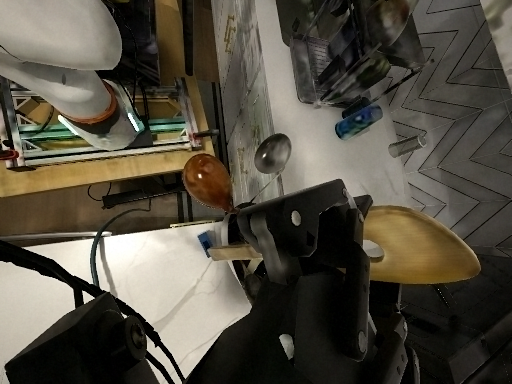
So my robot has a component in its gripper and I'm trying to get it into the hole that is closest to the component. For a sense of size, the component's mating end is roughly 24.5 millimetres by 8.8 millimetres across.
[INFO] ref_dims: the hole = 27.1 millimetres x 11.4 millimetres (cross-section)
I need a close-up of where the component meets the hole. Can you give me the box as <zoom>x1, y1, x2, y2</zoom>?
<zoom>150, 190, 250, 290</zoom>
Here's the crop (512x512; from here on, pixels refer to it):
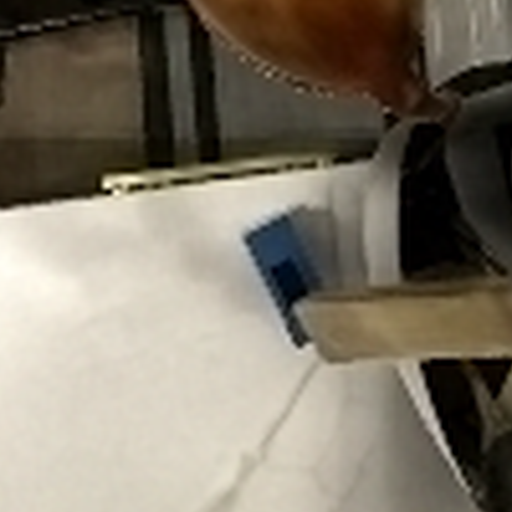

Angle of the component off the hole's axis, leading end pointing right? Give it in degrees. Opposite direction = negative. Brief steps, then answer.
Leading end at [315, 327]
50 mm back along its center line: [388, 321]
If it were straight, that would be at [331, 355]
The difference has a component of 57.7 px right
At about 3.29 px/mm, that's 57.7 / 3.29 = 17.5 mm
Its back end leans asin(17.5 / 50) = 20° that way, so its leading end points left
=> -20

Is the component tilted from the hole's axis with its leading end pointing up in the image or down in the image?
down

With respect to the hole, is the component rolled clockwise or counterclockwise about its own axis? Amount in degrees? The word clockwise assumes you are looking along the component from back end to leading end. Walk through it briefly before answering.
Across its leading end, its midline runs from [300, 300] to [331, 353]
Matched to the hole, that would run from [302, 299] to [329, 355]
So it's rolled about 4° counterclockwise
=> 4° counterclockwise

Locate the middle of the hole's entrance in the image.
[293, 288]

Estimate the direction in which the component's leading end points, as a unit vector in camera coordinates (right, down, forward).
[-0.64, 0.29, 0.71]

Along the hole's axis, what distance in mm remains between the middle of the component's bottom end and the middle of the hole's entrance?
Can't tell exactly from nearly end-on: roughly 91 to 137 mm. A side view would settle it.

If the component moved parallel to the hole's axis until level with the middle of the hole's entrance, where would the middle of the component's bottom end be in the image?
[293, 289]

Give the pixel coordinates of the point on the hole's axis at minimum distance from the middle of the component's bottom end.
[315, 326]
